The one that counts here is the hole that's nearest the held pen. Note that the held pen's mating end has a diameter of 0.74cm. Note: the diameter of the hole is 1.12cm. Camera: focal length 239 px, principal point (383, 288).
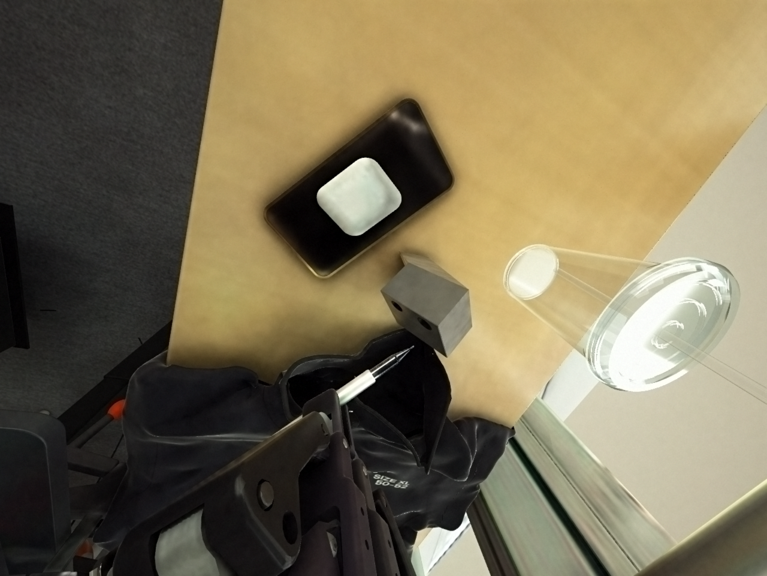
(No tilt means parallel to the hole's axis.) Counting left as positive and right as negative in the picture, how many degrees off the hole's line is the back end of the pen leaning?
13°

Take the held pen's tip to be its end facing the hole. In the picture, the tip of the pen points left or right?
right

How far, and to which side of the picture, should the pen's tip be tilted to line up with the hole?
13° to the left

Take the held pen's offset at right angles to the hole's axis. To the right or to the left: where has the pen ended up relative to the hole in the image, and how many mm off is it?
To the right, 4.4 mm

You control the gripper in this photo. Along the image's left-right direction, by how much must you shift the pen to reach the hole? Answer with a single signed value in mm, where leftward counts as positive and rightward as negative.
+4.4 mm

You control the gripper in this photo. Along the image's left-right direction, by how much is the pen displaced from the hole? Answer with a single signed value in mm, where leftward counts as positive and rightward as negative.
-4.4 mm
